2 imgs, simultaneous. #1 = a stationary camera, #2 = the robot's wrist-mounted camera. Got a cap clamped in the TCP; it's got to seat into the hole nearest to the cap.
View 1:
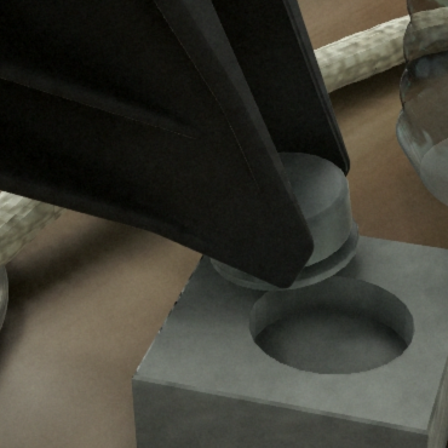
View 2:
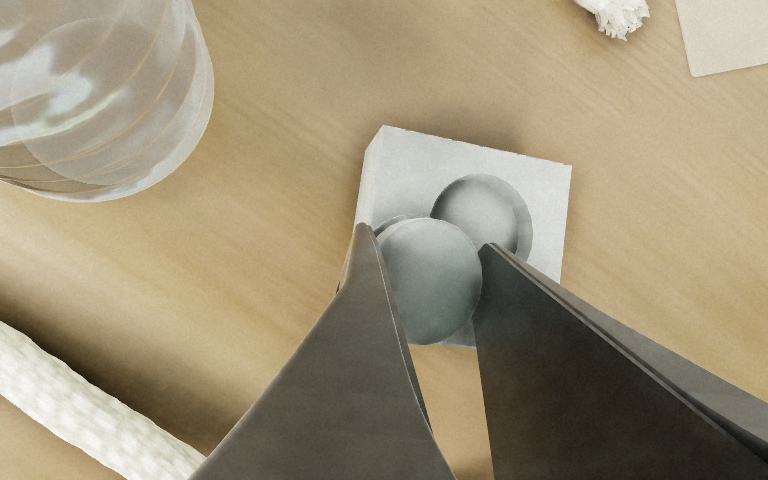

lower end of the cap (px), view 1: (284, 245)
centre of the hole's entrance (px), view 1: (331, 322)
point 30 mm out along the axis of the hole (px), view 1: (334, 190)
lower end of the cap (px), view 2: (409, 275)
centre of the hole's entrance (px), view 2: (481, 231)
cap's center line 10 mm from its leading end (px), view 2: (423, 281)
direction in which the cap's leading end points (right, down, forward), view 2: [-0.27, -0.06, 0.96]
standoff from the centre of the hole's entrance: 2.6 mm
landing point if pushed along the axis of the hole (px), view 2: (406, 275)
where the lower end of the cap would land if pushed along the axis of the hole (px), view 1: (284, 255)
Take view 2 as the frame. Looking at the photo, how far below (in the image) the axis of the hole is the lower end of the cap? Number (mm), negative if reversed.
8.9
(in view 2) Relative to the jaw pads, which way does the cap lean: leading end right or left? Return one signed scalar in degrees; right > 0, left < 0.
-5
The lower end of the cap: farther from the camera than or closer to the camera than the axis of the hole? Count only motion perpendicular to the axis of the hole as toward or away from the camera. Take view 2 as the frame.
closer
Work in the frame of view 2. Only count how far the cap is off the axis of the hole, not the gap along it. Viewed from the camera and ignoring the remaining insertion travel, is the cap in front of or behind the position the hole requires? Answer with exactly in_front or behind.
in_front
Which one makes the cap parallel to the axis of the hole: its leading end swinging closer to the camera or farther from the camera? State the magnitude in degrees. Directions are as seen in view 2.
3° farther
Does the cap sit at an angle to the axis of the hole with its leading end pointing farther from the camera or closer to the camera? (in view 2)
closer
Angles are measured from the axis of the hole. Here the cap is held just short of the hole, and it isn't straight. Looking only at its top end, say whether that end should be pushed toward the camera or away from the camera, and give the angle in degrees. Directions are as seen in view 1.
Away from the camera, 3°
